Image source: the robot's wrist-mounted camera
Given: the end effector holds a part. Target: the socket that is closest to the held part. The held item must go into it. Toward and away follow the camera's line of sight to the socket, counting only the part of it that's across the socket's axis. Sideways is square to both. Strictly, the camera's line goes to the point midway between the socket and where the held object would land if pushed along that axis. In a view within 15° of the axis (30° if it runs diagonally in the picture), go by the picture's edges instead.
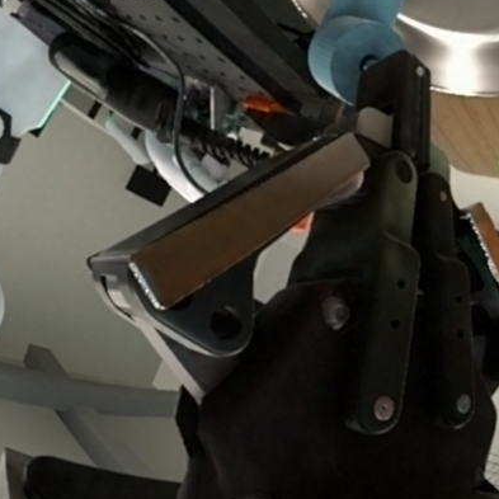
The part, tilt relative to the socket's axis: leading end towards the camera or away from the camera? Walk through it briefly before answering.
Leading end at [370, 67]
20 mm back along its center line: [403, 70]
If it were straight, that would be at [397, 79]
The difference has a component of 3.3 px away from the camera
At about 2.66 px/mm, that's 3.3 / 2.66 = 1.2 mm
Its tail end leans asin(1.2 / 20) = 3° that way, so its leading end points towards the camera
So: towards

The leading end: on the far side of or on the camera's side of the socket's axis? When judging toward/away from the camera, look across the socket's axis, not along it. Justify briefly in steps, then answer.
Leading end at [370, 67], socket at [370, 65]
Gap along the axis ≈ 3.9 mm
Pushed straight in, it lands at [365, 65]
Its miss has a component of 4.5 px towards the camera
Scale that way ≈ 2.44 px/mm
Offset = 4.5 / 2.44 = 1.8 mm
So: camera's side

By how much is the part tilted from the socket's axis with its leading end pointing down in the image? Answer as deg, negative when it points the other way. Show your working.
Leading end at [370, 67]
20 mm back along its center line: [403, 70]
If it were straight, that would be at [397, 79]
The difference has a component of 10.8 px up in the image
At about 3.13 px/mm, that's 10.8 / 3.13 = 3.5 mm
Its tail end leans asin(3.5 / 20) = 10° that way, so its leading end points down in the image
So: 10

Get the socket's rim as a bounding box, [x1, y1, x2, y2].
[359, 54, 381, 77]
